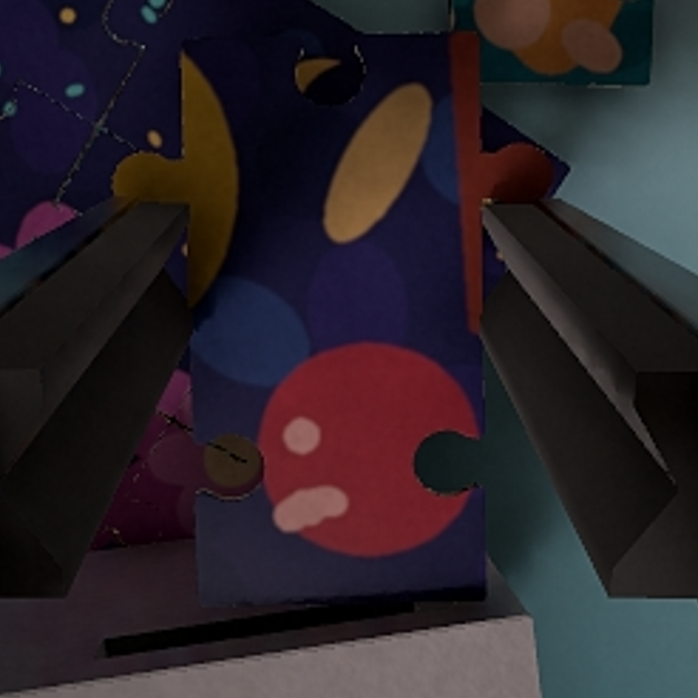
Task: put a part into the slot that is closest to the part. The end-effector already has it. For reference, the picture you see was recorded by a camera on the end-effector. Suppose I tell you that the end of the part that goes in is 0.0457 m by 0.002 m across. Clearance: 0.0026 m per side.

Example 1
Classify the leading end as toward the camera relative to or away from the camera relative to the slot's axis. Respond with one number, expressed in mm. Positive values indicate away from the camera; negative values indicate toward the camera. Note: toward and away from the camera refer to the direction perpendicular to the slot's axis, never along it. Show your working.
Leading end at [342, 602], slot at [259, 625]
Gap along the axis ≈ 2.3 mm
Pushed straight in, it lands at [343, 616]
Its miss has a component of 4.8 px toward the camera
Scale that way ≈ 2.66 px/mm
Offset = 4.8 / 2.66 = 1.8 mm
So: -1.8
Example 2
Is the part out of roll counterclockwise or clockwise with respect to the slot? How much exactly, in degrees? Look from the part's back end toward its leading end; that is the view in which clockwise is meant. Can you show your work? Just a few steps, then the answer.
Across its leading end, its midline runs from [199, 604] to [485, 599]
Matched to the slot, that would run from [198, 609] to [482, 595]
So it's rolled about 4° clockwise
So: clockwise, 4°
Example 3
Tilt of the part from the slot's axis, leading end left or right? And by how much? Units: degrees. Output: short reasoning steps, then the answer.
Leading end at [342, 602]
50 mm back along its center line: [334, 287]
If it were straight, that would be at [302, 289]
The difference has a component of 32.4 px right
At about 6.4 px/mm, that's 32.4 / 6.4 = 5.1 mm
Its back end leans asin(5.1 / 50) = 6° that way, so its leading end points left
So: left, 6°
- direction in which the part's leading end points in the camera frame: [0.02, 1.00, 0.04]
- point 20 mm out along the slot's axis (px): [242, 502]
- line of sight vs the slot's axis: 67°
